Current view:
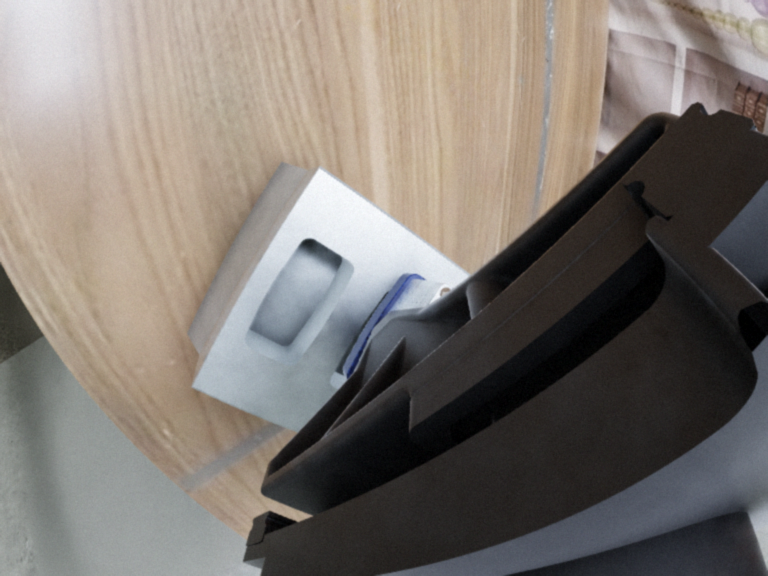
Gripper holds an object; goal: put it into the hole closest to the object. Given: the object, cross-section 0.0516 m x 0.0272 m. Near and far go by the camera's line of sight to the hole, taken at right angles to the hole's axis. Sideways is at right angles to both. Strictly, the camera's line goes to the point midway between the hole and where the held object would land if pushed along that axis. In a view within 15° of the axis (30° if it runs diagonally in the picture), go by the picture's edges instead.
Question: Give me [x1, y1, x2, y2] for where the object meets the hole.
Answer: [260, 140, 510, 390]
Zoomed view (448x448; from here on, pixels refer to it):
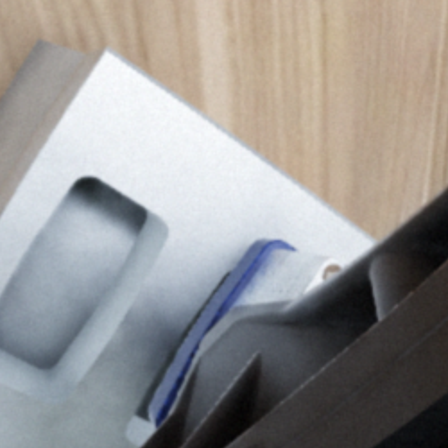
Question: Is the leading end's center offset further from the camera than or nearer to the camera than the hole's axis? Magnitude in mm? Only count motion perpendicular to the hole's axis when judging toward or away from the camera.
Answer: Nearer, 4.9 mm
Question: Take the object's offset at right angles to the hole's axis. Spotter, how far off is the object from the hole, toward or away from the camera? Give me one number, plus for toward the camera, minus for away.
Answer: +4.9 mm
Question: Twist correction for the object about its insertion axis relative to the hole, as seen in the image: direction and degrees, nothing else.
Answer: counterclockwise 2°
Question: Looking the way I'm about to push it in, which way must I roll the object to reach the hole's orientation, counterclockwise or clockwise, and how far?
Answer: Counterclockwise, 2°.
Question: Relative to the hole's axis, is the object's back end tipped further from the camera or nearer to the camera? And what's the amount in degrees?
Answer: Nearer, 10°
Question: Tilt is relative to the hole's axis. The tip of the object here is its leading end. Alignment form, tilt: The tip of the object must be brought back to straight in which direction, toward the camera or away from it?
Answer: The tip must be brought back 10° toward the camera.
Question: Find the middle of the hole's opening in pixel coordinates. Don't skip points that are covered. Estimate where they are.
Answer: (215, 374)
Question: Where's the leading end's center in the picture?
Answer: (239, 349)
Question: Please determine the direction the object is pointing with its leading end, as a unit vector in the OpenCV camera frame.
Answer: [-0.28, -0.08, 0.96]
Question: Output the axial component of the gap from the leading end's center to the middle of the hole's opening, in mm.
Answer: 7.1 mm
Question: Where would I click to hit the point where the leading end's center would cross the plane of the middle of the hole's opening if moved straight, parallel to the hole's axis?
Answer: (229, 338)
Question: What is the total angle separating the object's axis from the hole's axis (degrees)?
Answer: 11°
